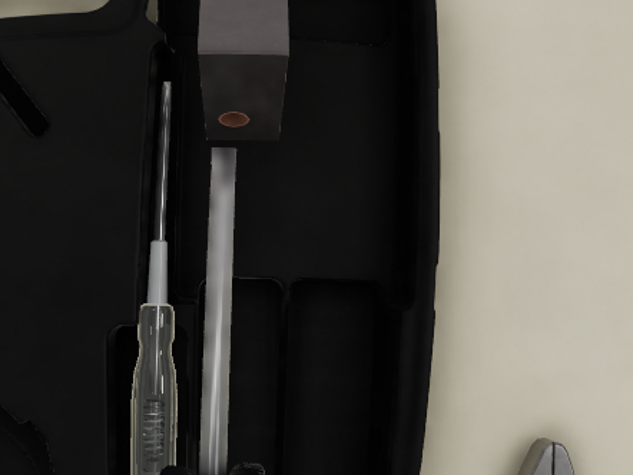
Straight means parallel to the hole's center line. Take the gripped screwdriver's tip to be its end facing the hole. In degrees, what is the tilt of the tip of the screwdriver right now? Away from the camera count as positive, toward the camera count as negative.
+3°

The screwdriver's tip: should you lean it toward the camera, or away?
toward

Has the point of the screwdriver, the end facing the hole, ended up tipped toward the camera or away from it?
Away from it

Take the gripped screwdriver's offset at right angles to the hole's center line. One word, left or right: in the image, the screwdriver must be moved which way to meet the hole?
right
